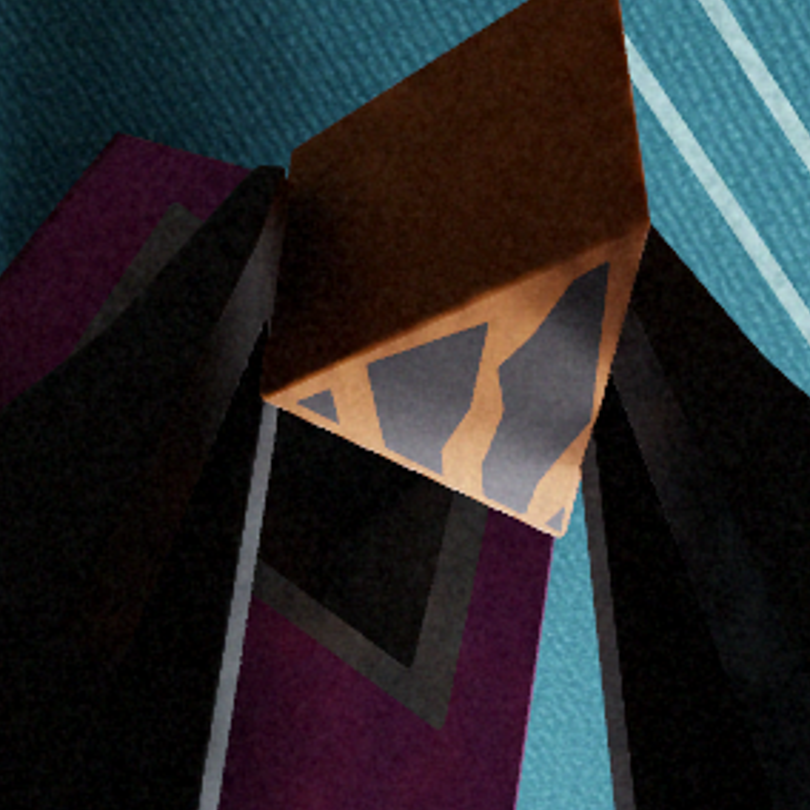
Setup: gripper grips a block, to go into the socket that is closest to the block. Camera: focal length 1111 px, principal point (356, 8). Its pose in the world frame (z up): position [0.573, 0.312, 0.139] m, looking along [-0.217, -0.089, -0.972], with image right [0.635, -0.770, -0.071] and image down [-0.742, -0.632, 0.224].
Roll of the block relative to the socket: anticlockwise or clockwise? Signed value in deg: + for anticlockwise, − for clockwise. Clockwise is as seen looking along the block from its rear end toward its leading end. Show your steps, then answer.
Across its leading end, its midline runs from (419, 476) to (425, 232)
Matched to the socket, that would run from (385, 451) to (453, 255)
So it's rolled about 20° anticlockwise
=> 20

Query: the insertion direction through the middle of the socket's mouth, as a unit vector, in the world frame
[-0.94, 0.00, -0.34]

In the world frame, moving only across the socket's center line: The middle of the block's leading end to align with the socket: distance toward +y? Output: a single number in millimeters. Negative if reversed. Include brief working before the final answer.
Move toward the bottom of the picture ≈ -0.1 mm, along [-0.14, -0.91, 0.39]
Move away from the viewer ≈ -4.1 mm, along [0.31, -0.41, -0.86]
y: -0.1 × -0.91 + -4.1 × -0.41 = 1.8 mm
=> 1.8

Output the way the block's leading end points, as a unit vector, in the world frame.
[-0.91, 0.18, -0.38]

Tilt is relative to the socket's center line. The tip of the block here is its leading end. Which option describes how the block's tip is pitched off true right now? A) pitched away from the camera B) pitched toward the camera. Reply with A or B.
B

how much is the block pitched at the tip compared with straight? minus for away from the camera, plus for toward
+2°

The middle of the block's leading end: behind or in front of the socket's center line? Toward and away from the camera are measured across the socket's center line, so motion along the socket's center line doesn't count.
Behind

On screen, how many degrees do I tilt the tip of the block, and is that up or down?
10°, down

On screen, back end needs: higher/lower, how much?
Higher, 10°

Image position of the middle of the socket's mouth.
(295, 440)

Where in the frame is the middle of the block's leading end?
(422, 344)

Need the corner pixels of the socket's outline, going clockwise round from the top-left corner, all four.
(195, 242), (464, 450), (411, 671), (82, 427)

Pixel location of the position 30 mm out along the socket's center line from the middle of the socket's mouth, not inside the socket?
(462, 311)

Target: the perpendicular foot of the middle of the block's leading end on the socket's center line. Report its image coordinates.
(400, 359)

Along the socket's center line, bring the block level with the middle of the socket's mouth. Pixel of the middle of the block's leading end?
(317, 424)

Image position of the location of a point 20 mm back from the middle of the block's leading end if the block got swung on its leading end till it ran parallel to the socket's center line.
(549, 247)

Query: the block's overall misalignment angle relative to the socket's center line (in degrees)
11
